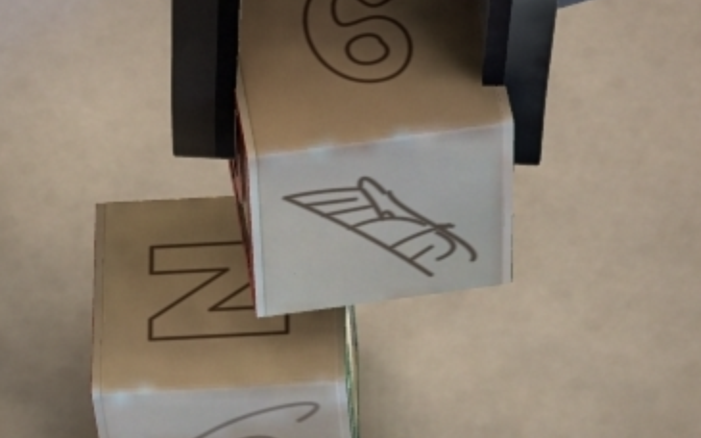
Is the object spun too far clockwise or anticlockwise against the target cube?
anticlockwise

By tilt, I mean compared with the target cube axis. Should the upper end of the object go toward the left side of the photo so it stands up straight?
Yes

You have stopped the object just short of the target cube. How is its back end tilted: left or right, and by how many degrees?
Right, 2°

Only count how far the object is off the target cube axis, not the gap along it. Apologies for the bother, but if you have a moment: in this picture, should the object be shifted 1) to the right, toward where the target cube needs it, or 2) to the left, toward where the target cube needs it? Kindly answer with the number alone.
2

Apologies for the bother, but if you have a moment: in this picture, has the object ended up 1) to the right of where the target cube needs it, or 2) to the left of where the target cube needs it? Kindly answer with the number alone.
1

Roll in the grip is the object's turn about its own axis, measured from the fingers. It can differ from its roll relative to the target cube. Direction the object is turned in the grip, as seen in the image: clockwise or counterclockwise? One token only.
counterclockwise

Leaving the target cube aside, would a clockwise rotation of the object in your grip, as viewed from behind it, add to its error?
No

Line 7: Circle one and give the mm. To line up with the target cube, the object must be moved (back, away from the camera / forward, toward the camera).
Forward, toward the camera, 3 mm

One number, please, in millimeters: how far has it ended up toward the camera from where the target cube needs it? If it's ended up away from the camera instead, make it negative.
-3 mm

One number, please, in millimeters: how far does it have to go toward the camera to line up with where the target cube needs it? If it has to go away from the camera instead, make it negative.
+3 mm

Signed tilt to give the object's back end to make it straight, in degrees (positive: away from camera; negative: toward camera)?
+2°

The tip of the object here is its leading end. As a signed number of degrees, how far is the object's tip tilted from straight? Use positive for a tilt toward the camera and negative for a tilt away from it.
-2°

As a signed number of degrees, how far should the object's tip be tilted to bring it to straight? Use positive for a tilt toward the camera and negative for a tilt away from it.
+2°
